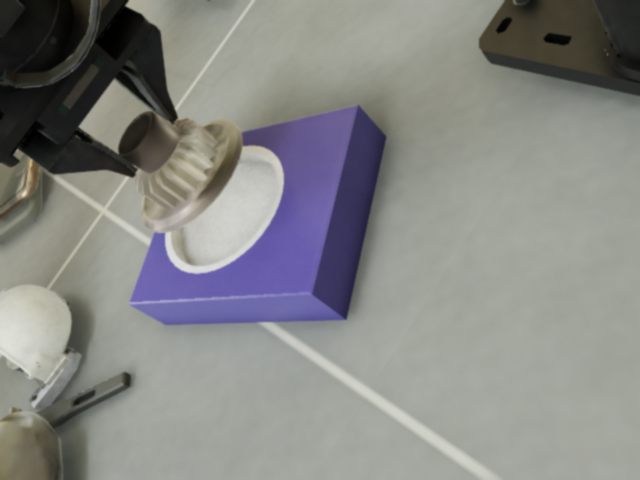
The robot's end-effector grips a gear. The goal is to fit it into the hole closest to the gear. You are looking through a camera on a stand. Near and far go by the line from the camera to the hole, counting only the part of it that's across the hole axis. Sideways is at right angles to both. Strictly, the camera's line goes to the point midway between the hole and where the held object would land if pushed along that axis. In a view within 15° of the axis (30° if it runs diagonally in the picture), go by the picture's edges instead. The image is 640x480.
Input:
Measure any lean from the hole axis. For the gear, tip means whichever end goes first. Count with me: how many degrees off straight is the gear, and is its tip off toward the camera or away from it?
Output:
8 degrees, toward the camera.
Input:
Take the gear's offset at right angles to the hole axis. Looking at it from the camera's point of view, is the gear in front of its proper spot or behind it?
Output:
behind
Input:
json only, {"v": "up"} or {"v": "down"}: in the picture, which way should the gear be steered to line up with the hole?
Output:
{"v": "down"}
